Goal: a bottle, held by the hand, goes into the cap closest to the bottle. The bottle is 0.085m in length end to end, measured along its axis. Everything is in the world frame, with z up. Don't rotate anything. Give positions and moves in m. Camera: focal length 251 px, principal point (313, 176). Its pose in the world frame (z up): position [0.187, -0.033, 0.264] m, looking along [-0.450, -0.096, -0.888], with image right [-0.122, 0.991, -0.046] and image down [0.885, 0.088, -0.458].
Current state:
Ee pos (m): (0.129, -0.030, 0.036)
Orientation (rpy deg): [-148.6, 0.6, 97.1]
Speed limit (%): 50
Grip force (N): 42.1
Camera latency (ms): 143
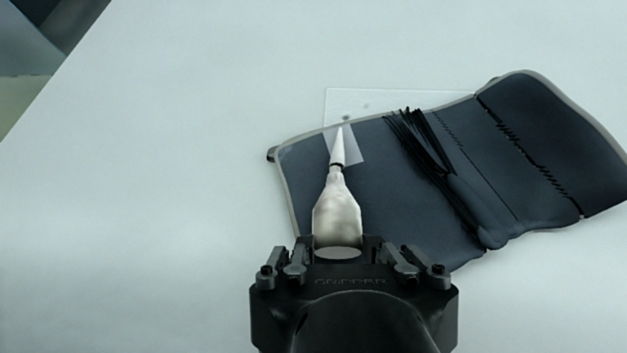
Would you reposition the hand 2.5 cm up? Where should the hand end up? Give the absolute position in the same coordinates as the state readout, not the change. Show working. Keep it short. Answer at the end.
Now at (0.129, -0.030, 0.036)
Move by (0.000, 0.000, 0.025)
x: 0.129 + 0.000 = 0.129
y: -0.030 + 0.000 = -0.030
z: 0.036 + 0.025 = 0.061
=> (0.129, -0.030, 0.061)
